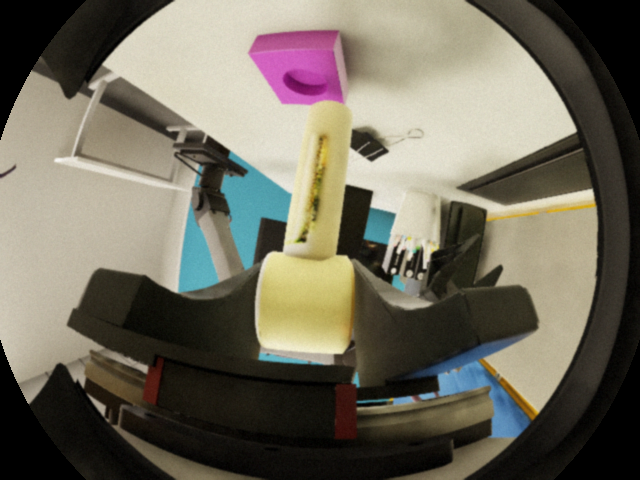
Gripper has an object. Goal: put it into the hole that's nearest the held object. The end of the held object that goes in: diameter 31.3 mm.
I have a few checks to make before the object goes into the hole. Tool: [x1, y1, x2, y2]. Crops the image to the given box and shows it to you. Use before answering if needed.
[220, 20, 510, 310]
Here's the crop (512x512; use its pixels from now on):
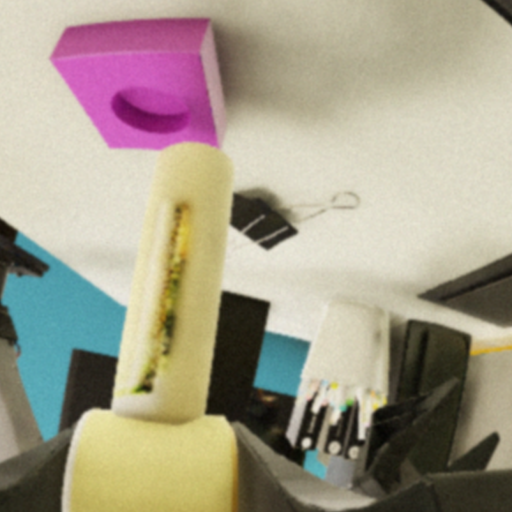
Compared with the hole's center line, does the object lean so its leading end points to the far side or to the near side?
Far side
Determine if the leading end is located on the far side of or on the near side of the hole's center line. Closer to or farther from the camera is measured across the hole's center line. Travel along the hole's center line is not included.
Near side
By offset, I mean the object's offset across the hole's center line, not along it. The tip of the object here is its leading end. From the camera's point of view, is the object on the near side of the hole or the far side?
The near side.
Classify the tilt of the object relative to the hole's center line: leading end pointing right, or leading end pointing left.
Left
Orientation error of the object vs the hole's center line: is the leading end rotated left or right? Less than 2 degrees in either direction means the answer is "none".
Left
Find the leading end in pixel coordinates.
(194, 161)
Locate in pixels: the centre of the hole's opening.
(150, 111)
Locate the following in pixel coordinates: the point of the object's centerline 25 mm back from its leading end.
(188, 215)
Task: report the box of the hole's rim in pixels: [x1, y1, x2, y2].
[110, 86, 191, 133]
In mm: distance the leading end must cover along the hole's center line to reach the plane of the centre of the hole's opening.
24 mm
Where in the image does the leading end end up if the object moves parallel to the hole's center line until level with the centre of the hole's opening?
(206, 115)
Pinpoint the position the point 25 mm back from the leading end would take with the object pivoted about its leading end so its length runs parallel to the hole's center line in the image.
(181, 217)
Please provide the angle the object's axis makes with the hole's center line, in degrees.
8
